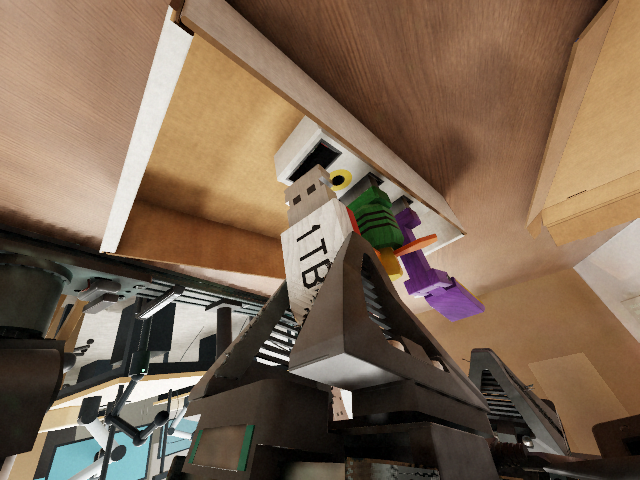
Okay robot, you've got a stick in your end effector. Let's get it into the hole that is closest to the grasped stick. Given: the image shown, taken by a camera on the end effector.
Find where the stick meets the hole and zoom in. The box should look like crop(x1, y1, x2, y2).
crop(220, 110, 420, 310)
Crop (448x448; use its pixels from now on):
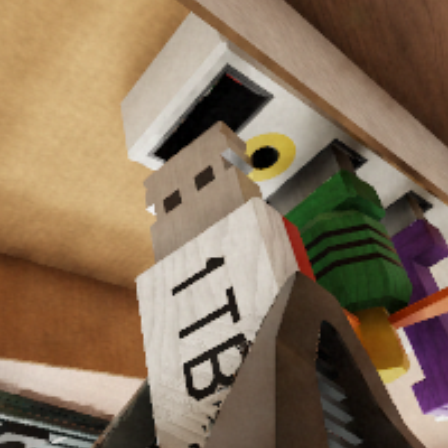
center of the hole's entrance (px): (209, 126)
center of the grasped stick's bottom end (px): (192, 158)
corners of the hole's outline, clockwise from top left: (227, 70), (267, 97), (193, 173), (153, 154)
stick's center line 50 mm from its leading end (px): (221, 284)
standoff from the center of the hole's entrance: 12.3 mm
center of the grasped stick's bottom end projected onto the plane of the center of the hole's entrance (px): (186, 133)
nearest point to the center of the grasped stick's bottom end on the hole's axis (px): (215, 152)
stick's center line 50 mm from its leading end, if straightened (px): (222, 285)
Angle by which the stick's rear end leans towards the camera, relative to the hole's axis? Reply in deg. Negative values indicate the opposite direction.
+1
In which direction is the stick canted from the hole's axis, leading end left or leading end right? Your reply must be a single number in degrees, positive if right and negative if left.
0
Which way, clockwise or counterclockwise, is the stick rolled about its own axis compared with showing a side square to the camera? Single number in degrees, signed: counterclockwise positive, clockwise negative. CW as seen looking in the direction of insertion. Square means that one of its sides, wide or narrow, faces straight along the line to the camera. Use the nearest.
+31
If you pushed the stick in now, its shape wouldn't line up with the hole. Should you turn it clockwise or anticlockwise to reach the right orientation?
Turn it anticlockwise.
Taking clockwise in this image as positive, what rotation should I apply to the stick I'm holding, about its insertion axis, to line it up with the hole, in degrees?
-10°
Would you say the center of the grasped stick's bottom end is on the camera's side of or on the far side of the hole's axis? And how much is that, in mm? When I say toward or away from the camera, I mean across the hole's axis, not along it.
far side, 0.2 mm
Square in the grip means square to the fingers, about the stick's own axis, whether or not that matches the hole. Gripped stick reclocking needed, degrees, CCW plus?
+10°
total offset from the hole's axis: 8.0 mm
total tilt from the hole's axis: 1°
